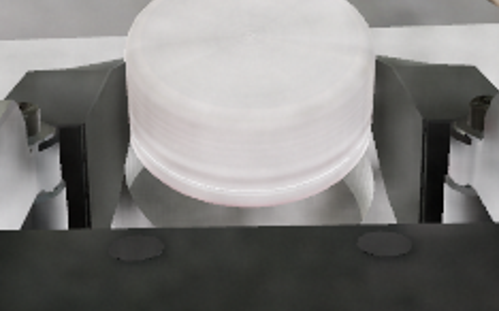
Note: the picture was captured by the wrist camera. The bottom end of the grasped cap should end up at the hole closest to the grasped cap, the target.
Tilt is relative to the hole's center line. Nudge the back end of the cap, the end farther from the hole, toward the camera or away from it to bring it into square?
Away from it
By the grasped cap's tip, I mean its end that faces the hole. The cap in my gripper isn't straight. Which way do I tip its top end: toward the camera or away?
Away from the camera.
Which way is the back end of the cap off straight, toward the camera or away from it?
Toward the camera, by 4.1°.
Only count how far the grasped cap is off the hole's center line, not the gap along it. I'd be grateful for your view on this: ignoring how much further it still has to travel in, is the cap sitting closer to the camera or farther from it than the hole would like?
farther
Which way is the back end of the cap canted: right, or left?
It's canted left.
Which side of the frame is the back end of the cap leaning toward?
Left
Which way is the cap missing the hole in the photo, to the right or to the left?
It's missing it to the left.
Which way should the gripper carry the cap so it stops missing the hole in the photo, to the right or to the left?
It should carry it to the right.
